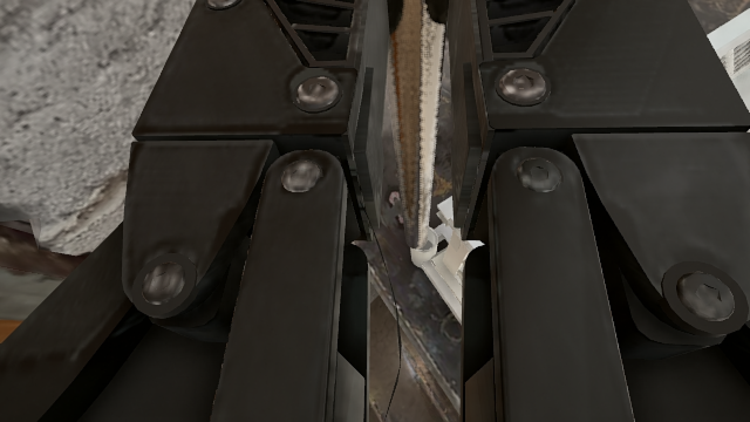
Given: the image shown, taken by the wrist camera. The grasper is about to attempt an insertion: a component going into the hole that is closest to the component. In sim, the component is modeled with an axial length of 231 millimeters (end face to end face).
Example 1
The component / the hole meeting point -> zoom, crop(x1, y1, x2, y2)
crop(350, 180, 470, 300)
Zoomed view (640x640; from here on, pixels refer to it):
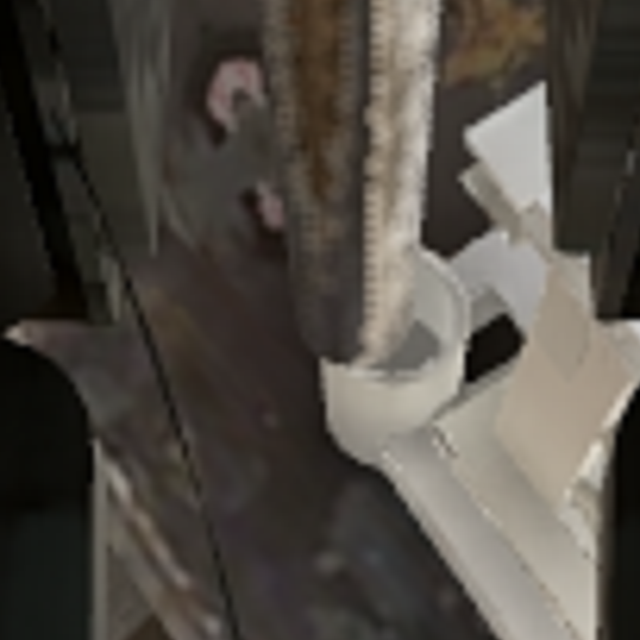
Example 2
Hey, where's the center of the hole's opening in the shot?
(393, 314)
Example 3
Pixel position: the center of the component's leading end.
(353, 310)
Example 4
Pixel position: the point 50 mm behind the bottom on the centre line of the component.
(352, 196)
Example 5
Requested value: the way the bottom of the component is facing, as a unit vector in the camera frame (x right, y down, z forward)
[0.11, 0.32, 0.94]
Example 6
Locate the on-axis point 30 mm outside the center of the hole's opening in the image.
(395, 246)
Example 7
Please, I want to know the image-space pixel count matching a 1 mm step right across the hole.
7.5
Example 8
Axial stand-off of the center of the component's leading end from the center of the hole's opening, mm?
Unclear at this size: probably 0 to 21 mm. A closer look would help.
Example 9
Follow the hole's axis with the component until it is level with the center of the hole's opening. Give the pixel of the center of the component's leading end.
(354, 314)
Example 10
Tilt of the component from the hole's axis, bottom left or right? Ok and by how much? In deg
0 deg
